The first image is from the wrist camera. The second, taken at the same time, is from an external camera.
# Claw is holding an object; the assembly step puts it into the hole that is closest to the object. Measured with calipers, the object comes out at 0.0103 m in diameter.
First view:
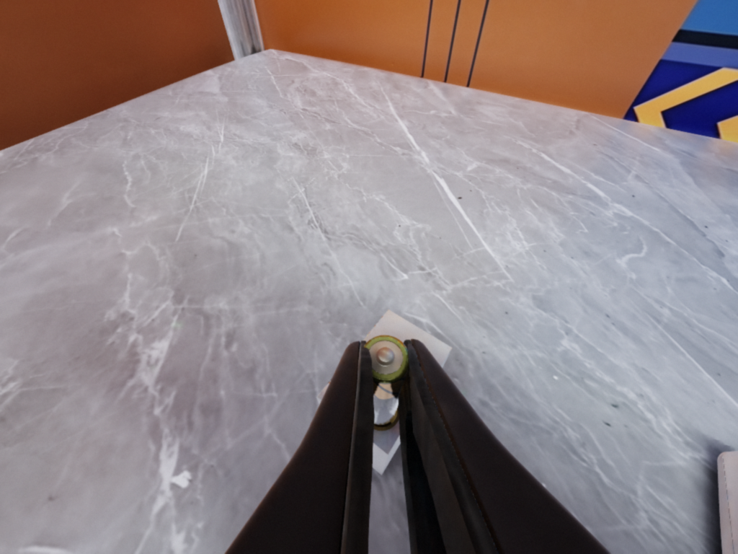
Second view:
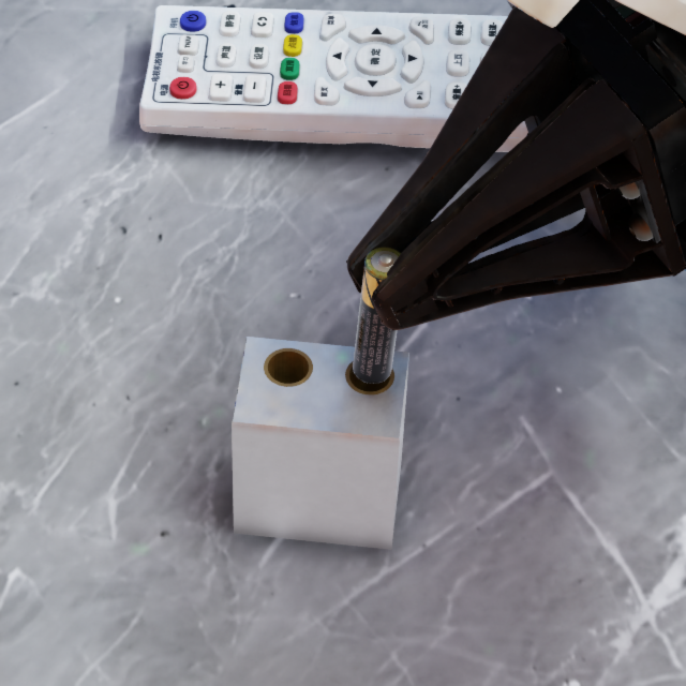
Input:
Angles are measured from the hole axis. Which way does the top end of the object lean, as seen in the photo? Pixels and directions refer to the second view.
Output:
Right
